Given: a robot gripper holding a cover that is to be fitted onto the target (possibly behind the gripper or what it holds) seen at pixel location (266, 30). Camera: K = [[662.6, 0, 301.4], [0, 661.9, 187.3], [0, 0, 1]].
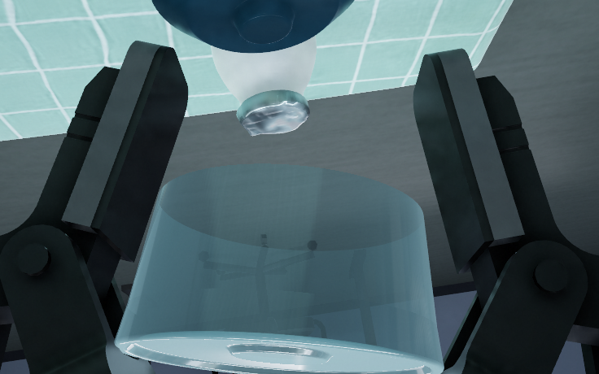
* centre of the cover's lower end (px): [290, 214]
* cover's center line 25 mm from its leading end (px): [279, 355]
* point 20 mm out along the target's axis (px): [280, 124]
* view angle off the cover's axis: 72°
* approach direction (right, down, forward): [-0.15, -0.93, 0.34]
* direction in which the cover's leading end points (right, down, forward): [0.07, -0.93, 0.36]
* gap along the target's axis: 35 mm
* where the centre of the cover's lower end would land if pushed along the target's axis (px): [265, 49]
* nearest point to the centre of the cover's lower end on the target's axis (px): [292, 203]
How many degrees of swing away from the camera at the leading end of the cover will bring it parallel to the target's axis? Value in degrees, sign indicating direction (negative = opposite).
-1
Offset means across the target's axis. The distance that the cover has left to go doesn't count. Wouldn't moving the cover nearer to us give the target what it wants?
Yes
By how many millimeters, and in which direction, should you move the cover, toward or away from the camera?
7 mm toward the camera
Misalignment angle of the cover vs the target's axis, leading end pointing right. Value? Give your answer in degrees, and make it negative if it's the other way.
12
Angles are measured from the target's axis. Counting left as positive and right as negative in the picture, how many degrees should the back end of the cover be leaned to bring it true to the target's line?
-12°
